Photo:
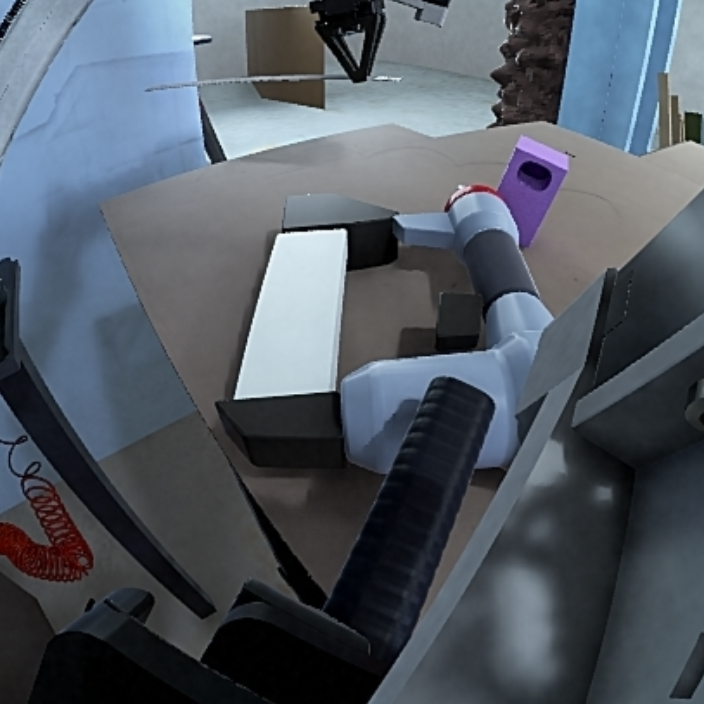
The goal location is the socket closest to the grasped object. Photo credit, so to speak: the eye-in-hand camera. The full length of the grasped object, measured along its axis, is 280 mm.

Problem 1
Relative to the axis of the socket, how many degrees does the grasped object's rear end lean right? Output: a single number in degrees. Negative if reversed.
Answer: -4

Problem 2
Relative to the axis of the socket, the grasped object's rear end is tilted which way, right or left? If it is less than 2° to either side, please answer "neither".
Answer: Left

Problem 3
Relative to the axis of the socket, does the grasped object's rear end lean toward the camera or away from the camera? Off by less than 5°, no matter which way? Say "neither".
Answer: neither
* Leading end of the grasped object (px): (461, 397)
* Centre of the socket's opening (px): (534, 176)
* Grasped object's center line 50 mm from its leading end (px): (420, 498)
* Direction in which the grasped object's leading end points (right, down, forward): [0.32, -0.63, 0.71]
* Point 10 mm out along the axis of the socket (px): (533, 179)
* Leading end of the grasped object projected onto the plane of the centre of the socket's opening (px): (524, 173)
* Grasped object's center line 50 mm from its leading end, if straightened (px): (430, 498)
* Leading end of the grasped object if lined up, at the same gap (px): (482, 404)
